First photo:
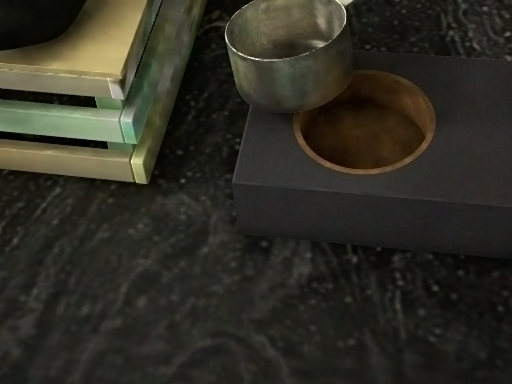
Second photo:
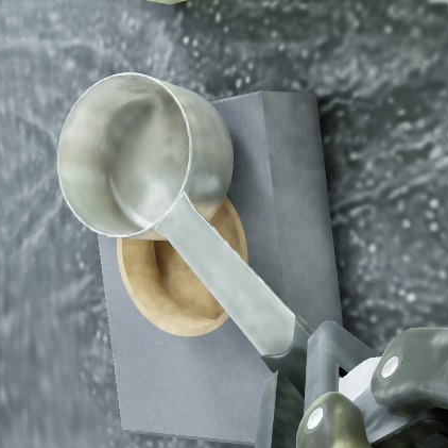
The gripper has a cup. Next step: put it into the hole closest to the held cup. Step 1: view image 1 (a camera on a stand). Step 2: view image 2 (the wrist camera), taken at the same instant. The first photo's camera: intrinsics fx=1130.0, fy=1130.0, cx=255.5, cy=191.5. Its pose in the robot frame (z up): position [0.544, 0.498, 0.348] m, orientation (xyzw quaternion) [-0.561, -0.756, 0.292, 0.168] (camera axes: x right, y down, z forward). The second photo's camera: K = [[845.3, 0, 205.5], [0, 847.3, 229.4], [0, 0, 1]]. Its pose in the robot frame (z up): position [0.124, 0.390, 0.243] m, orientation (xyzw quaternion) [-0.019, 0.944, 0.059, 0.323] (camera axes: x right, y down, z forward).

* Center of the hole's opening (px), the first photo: (363, 119)
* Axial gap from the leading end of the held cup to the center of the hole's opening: 0.0086 m
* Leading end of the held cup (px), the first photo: (296, 80)
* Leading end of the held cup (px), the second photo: (171, 165)
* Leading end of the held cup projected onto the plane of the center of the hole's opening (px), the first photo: (297, 96)
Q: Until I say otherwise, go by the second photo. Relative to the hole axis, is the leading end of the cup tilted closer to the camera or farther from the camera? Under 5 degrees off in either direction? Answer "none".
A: Farther
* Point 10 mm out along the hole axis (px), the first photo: (363, 100)
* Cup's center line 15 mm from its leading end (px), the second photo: (140, 158)
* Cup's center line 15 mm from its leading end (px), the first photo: (289, 45)
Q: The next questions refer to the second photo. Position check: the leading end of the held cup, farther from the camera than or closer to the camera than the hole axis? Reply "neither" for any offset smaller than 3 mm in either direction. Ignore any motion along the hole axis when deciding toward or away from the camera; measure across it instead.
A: Closer
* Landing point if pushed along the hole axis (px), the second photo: (190, 163)
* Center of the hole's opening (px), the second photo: (178, 252)
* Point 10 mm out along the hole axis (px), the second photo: (155, 256)
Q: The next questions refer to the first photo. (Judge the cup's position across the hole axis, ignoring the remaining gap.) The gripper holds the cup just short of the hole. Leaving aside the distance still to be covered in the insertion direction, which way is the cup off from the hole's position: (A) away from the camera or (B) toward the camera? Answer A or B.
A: A
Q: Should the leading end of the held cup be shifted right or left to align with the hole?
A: Right
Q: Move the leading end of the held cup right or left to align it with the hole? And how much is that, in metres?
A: 0.0235 m right
